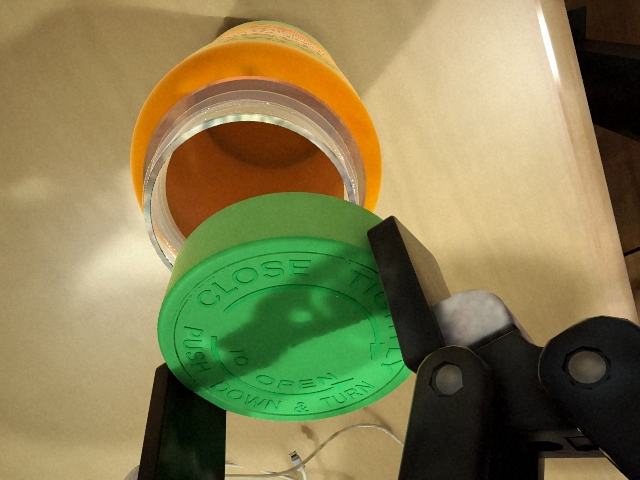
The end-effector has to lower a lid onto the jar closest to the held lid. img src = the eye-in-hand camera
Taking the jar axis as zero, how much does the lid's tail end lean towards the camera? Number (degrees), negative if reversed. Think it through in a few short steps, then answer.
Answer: If it were straight, the lid would be seen about 34° from end-on
It's seen about 44° from end-on
Its tail end leans 44 - 34 = 10° further from the camera, so its leading end points nearer to the camera
=> -10
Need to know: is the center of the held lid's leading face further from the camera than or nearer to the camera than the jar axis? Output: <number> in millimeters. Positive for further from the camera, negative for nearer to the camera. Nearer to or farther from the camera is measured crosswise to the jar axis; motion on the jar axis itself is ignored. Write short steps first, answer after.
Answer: Leading end at [295, 296], jar at [252, 220]
Gap along the axis ≈ 11.5 mm
Pushed straight on, it lands at [294, 275]
Its miss has a component of 52.7 px further from the camera
Scale that way ≈ 2.92 px/mm
Offset = 52.7 / 2.92 = 18.0 mm
=> 18.0
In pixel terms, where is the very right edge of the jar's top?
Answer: [357, 226]
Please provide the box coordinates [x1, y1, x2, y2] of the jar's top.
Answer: [143, 112, 356, 307]
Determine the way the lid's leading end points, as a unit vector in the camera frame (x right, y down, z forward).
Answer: [-0.04, -0.60, 0.80]
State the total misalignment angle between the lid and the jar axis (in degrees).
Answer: 10
